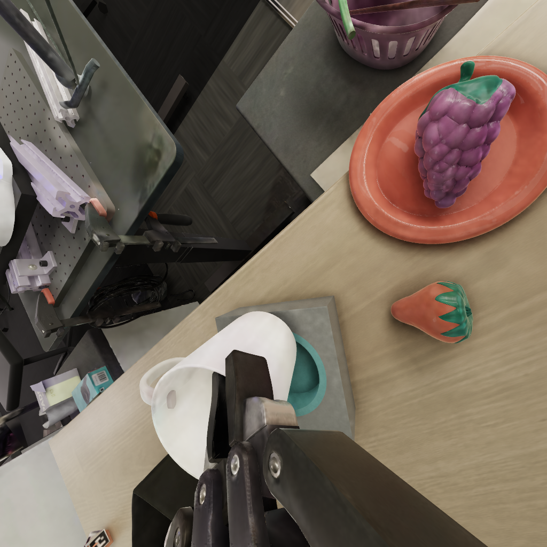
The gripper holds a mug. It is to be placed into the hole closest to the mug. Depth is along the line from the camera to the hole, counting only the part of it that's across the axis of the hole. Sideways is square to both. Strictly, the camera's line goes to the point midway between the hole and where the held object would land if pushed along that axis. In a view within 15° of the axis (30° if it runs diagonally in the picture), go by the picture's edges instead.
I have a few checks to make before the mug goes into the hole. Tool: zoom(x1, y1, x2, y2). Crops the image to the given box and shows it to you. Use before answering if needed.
zoom(170, 200, 430, 460)
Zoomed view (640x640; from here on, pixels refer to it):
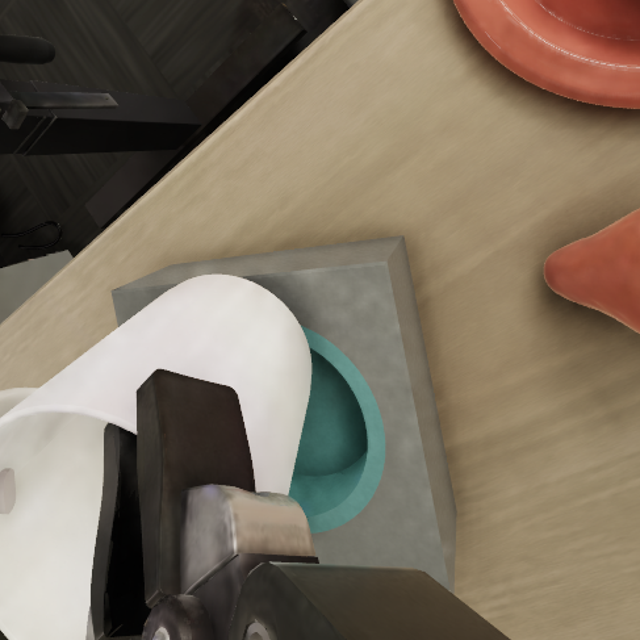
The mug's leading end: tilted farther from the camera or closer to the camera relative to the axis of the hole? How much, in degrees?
closer, 1°
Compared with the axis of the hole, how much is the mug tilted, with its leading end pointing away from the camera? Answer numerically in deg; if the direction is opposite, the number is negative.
-1
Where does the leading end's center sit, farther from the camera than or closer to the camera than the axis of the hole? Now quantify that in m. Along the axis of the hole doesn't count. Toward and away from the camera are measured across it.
closer, 0.0109 m
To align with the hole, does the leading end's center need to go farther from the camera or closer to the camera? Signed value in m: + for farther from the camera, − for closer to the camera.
0.0109
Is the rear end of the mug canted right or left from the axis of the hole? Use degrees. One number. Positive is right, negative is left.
10
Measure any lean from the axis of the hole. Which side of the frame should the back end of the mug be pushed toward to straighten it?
Left
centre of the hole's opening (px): [275, 426]
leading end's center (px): [226, 357]
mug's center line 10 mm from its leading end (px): [217, 372]
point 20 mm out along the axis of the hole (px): [254, 457]
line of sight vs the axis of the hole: 37°
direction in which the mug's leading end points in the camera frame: [0.27, -0.20, 0.94]
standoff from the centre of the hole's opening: 0.0069 m
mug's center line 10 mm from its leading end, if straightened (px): [213, 368]
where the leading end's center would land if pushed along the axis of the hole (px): [234, 349]
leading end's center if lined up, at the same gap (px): [269, 436]
